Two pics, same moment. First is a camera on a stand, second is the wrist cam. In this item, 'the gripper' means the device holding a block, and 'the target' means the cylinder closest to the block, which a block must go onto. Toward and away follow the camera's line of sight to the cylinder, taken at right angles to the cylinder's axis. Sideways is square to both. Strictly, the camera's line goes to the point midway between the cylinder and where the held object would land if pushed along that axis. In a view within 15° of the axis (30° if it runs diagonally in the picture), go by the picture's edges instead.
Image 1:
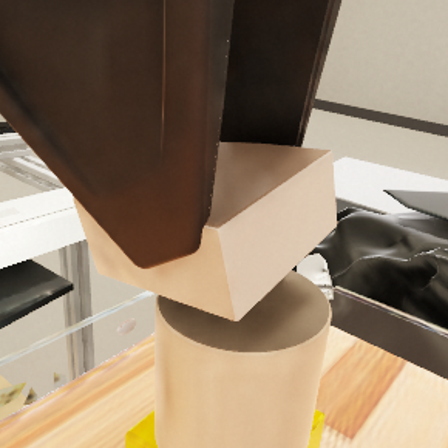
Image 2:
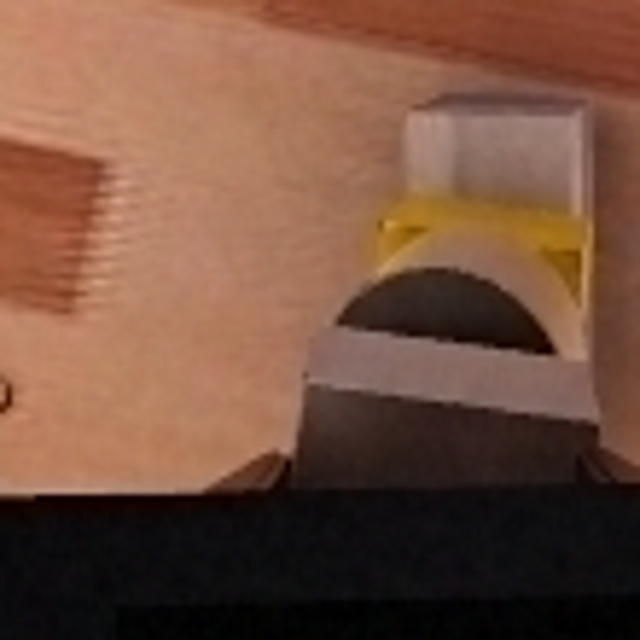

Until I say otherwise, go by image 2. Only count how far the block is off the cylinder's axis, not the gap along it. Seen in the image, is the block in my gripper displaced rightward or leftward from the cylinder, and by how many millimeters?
Rightward, 3 mm
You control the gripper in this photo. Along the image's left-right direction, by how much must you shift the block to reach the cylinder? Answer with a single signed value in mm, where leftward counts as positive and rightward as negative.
+3 mm
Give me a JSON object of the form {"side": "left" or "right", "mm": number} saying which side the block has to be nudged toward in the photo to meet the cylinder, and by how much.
{"side": "left", "mm": 3}
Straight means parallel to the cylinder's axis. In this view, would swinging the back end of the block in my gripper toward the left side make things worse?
No
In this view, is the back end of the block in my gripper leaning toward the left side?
No
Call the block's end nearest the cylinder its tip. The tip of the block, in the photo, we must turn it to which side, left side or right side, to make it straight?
right
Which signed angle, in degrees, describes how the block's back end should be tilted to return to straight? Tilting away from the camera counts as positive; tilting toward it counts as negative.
-4°
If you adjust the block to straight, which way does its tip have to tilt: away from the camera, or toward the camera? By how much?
Away from the camera, 4 degrees
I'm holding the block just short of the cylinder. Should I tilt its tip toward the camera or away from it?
Away from the camera.
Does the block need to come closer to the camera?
Yes.
